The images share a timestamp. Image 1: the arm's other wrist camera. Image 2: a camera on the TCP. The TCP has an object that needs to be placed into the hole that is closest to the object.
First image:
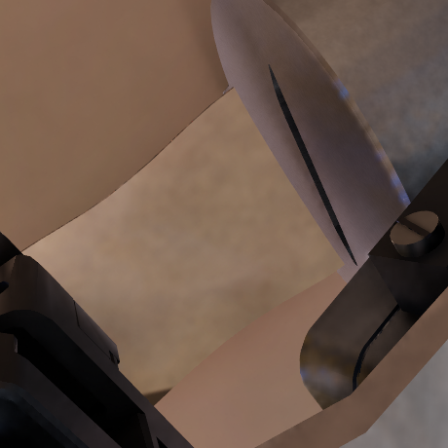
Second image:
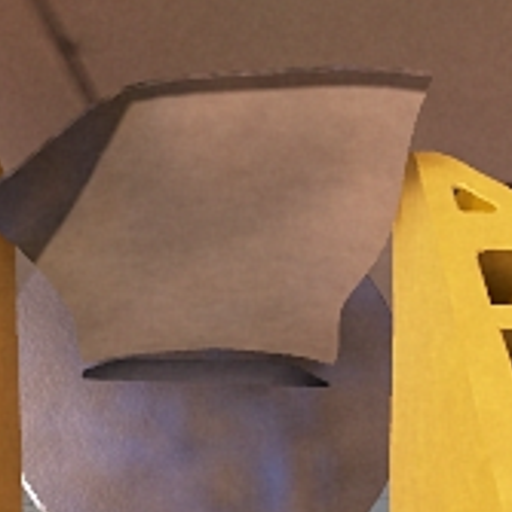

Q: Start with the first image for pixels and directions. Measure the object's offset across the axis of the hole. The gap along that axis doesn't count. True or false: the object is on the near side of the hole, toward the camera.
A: False
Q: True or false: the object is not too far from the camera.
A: False
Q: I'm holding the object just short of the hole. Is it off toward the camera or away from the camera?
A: It's off away from the camera.
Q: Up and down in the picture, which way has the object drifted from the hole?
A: Up
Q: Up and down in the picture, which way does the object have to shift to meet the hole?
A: Down
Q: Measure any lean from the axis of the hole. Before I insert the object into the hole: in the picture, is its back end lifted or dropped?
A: Dropped
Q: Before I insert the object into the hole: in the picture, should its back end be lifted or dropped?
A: Lifted
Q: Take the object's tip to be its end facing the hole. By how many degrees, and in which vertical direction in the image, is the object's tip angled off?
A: 5° up
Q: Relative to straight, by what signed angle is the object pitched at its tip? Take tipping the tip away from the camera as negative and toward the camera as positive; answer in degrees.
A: +2°
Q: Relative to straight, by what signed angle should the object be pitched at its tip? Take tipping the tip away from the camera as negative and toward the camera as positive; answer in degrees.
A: -2°
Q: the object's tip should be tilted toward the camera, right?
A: no
